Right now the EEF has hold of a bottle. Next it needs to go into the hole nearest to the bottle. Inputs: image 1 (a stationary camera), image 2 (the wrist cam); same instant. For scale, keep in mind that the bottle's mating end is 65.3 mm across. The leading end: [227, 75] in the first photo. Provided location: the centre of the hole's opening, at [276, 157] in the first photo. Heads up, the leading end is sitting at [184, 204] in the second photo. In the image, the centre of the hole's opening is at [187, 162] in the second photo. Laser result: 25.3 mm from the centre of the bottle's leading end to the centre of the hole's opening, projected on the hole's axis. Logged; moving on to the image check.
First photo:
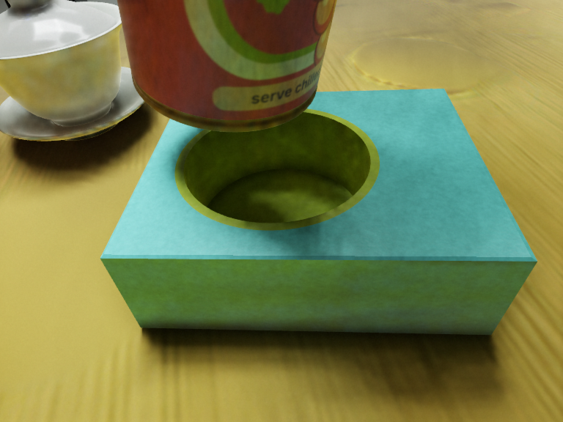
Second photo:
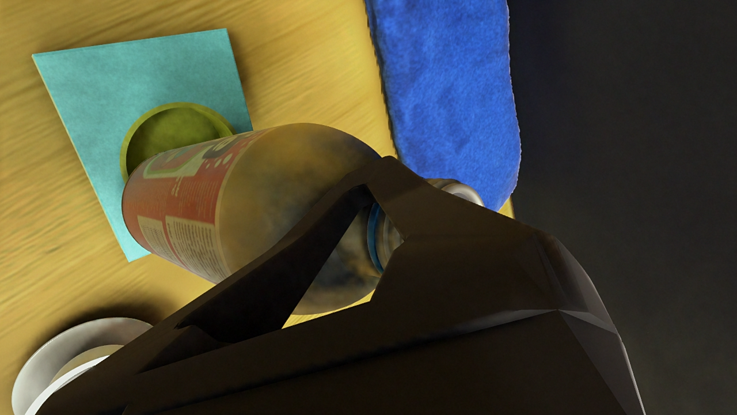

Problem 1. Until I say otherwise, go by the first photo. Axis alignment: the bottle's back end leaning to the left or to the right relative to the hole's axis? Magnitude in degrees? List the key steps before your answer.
Leading end at [227, 75]
20 mm back along its center line: [228, 19]
If it were straight, that would be at [218, 16]
The difference has a component of 10.0 px to the right
At about 3.1 px/mm, that's 10.0 / 3.1 = 3.2 mm
Its back end leans asin(3.2 / 20) = 9° that way, so its leading end points to the left
Final answer: right, 9°

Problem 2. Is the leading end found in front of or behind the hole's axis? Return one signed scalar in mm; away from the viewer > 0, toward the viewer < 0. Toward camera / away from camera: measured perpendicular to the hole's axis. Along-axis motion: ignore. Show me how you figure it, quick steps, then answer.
The first photo: leading end at [227, 75], hole at [276, 157]
The second photo: leading end at [184, 204], hole at [187, 162]
Let g be the gap along the axis, d the offset away from the first photo's camera, and s the offset to the right in the first photo
s ≈ -14.3 mm
In the first photo it looks 30.5 mm out along the axis: 0.81 g + 0.58 d + 0.03 s = 30.5
In the second photo it looks 22.8 mm across the axis (down is positive): 0.85 d - 0.53 s = 22.8
Solving: g = 25.4 mm, d = 17.9 mm
Final answer: 17.9

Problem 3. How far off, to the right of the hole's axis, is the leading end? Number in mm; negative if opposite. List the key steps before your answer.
Leading end at [227, 75], hole at [276, 157]
Gap along the axis ≈ 25.3 mm
Pushed straight in, it lands at [236, 135]
Its miss has a component of 36.6 px to the left
Scale that way ≈ 2.57 px/mm
Offset = 36.6 / 2.57 = 14.2 mm
Final answer: -14.2

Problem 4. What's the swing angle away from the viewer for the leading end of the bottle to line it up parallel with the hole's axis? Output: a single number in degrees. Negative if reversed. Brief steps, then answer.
If it were straight, the bottle would be seen about 66° from end-on
It's seen about 59° from end-on
Its back end leans 66 - 59 = 7° toward the viewer, so its leading end points away from the viewer
Final answer: -7
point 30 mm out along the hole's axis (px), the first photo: [270, 80]
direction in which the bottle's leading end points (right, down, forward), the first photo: [-0.12, 0.64, 0.76]
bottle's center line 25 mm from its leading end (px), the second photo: [199, 206]
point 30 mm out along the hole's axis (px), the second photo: [203, 171]
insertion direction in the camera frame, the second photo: [-0.63, -0.25, 0.73]
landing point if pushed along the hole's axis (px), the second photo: [172, 194]

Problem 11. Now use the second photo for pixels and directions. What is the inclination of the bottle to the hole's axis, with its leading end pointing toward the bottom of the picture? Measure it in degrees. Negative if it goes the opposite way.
11

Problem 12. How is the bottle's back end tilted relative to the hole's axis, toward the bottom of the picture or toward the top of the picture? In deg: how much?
up, 11°

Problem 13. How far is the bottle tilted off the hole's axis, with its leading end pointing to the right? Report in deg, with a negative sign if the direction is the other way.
-4

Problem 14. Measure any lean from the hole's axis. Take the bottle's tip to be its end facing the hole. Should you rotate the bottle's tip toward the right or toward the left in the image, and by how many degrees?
Toward the right, 4°
